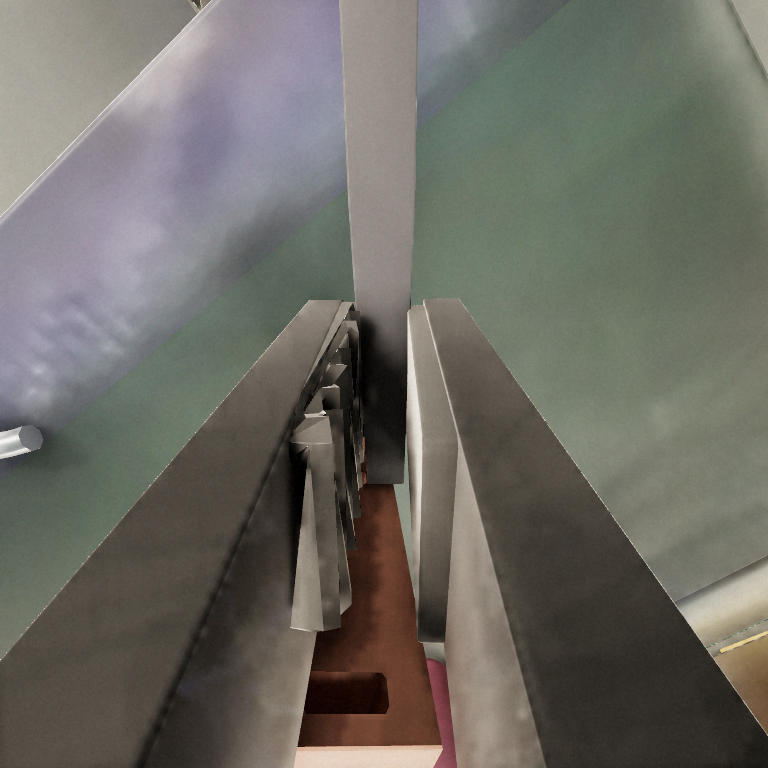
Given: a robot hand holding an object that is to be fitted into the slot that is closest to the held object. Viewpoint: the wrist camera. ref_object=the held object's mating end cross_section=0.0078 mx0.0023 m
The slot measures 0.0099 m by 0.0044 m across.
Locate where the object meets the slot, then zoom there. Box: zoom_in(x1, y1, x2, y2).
zoom_in(270, 380, 470, 580)
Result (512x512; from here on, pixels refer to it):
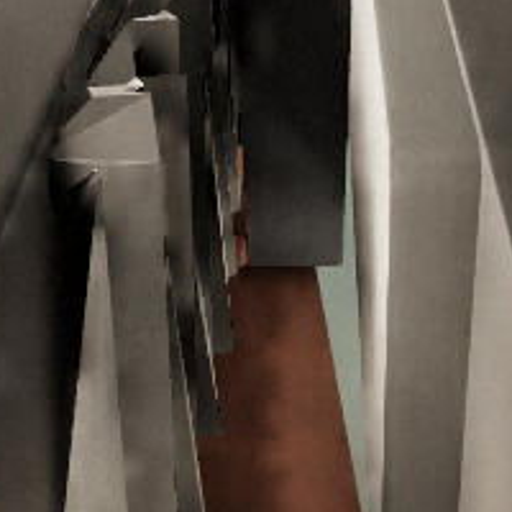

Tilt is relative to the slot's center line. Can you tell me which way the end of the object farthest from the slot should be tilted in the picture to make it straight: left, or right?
Right

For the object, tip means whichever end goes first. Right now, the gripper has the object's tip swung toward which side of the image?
Right

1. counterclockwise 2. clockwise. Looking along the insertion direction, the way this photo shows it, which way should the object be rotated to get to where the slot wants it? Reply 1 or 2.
1

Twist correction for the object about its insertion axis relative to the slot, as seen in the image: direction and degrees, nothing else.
counterclockwise 8°

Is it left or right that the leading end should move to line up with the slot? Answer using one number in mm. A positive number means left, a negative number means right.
9

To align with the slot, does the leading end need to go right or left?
Left

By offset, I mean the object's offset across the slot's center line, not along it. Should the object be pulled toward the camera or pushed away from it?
pushed

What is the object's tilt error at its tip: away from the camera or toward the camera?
The tip is off by 12° toward the camera.

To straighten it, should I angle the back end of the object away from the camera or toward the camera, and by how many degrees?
Toward the camera, 12 degrees

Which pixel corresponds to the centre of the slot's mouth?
(183, 242)

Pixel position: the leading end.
(295, 260)

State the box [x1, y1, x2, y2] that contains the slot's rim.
[117, 219, 246, 266]

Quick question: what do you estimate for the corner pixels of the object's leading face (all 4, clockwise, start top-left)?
(249, 254), (342, 253), (343, 266), (247, 267)

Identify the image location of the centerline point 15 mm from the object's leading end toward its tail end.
(294, 67)

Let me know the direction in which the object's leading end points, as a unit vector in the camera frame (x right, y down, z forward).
[0.01, 0.98, 0.20]

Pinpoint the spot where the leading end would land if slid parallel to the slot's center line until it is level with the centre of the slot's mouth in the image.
(291, 276)
